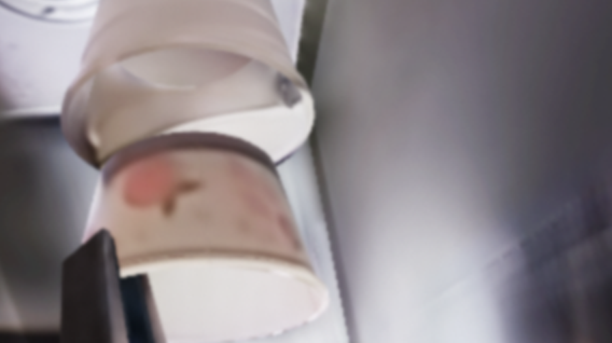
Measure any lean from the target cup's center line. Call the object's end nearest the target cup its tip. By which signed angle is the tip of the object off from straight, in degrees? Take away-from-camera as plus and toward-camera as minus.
+5°
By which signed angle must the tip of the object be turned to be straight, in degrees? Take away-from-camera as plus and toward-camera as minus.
-5°
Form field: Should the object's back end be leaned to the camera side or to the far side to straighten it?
The back end should be leaned 5° to the far side.
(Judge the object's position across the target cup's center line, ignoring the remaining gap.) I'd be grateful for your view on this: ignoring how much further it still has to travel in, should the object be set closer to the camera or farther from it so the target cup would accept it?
closer
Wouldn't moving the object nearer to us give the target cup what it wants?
Yes
